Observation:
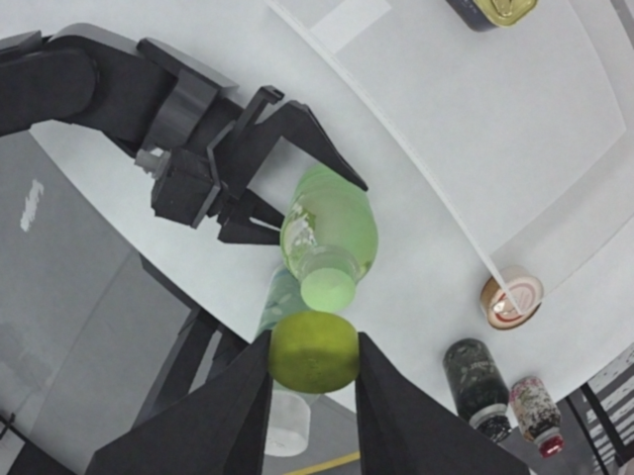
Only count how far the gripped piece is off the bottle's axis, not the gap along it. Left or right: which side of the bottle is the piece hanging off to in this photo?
left
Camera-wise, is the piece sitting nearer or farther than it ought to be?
nearer
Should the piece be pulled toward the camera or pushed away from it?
pushed
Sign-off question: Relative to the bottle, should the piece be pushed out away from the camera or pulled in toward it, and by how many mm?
Out away from the camera, 8 mm
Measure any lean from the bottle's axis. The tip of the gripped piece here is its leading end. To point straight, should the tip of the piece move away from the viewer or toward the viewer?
away
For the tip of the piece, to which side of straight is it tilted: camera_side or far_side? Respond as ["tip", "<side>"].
["tip", "camera_side"]
